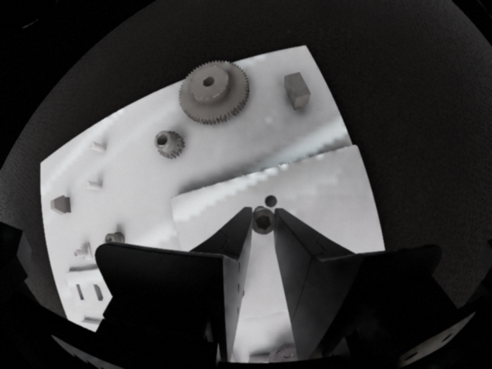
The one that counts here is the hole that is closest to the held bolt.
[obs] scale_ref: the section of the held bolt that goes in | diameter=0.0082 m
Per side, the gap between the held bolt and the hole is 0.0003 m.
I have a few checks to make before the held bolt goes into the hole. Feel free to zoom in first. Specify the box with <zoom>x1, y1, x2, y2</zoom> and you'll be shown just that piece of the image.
<zoom>210, 170, 310, 270</zoom>
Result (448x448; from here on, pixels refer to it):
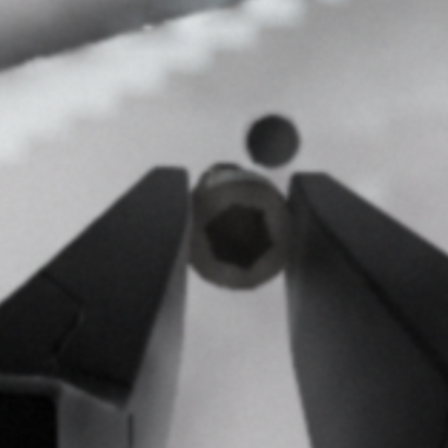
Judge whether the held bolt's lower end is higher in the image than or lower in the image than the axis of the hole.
lower
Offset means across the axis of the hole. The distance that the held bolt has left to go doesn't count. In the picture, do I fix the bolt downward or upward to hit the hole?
Fix it upward in the picture.
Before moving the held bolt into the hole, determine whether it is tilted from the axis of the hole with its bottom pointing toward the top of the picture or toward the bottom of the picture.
up
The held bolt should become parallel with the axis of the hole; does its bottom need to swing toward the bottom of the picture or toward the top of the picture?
down
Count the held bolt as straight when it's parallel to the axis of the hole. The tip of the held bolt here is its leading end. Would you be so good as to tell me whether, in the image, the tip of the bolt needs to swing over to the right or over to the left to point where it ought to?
It needs to swing 7° over to the right.
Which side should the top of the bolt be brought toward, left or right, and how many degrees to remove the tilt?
Left, 7°
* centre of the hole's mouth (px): (271, 138)
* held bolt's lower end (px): (224, 191)
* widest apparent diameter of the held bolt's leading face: 60 px
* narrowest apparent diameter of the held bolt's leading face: 57 px
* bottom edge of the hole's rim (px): (271, 167)
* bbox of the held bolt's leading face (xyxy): [195, 162, 254, 220]
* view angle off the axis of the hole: 2°
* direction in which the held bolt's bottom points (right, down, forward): [0.01, -0.04, 1.00]
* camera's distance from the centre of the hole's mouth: 14.7 cm
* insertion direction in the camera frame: [0.14, 0.11, 0.98]
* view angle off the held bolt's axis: 11°
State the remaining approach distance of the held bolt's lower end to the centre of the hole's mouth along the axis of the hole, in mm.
Unclear from nearly end-on: about 10 to 26 mm. A look from the side would help.
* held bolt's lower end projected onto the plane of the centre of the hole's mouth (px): (231, 189)
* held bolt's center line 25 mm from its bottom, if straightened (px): (209, 195)
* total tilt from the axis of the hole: 12°
